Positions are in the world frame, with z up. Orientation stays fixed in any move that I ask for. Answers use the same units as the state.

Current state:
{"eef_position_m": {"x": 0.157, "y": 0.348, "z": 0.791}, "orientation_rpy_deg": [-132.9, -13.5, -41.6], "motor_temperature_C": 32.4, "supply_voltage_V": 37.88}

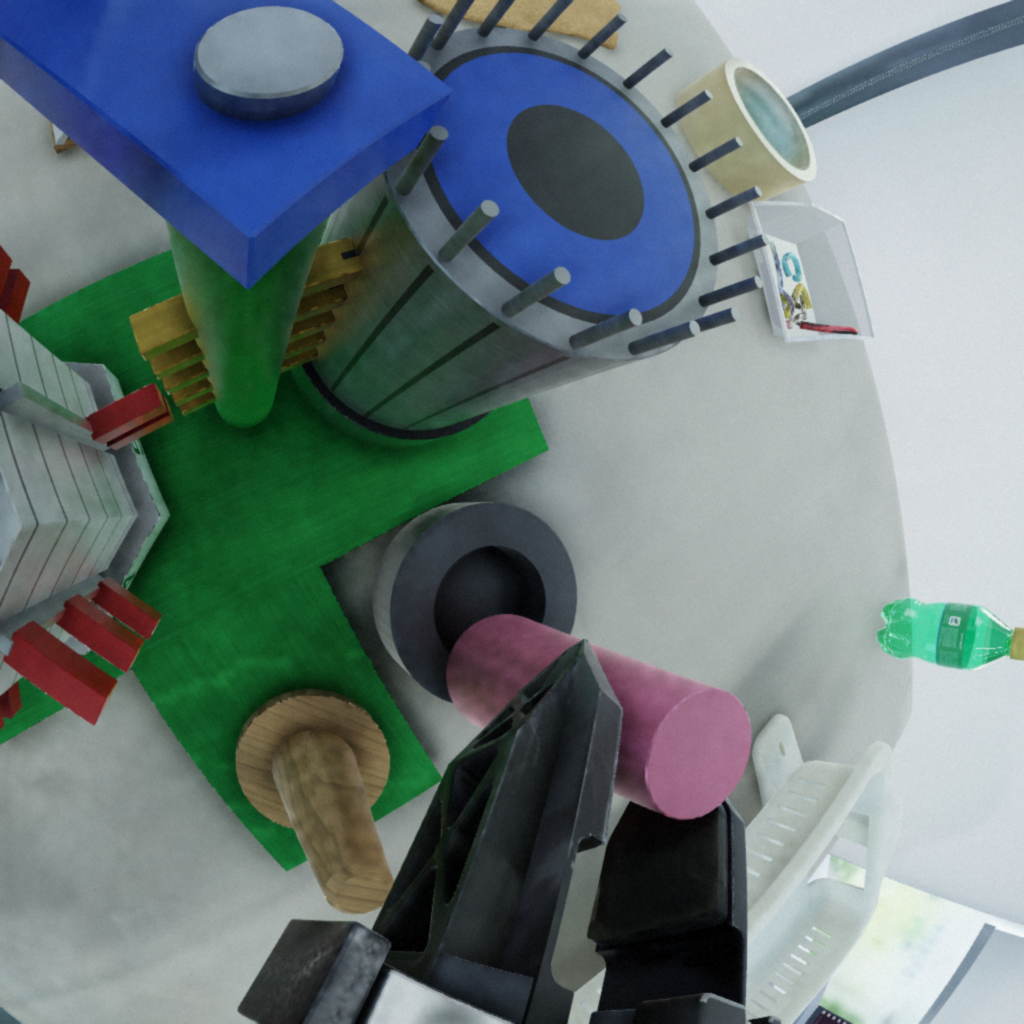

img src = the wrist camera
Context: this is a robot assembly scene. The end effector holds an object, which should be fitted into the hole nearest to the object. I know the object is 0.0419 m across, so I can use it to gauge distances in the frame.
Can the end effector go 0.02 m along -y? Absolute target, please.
{"x": 0.157, "y": 0.328, "z": 0.791}
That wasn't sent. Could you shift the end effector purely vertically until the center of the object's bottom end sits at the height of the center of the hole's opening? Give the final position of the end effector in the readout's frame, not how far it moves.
{"x": 0.157, "y": 0.348, "z": 0.780}
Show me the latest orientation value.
[-132.9, -13.5, -41.6]
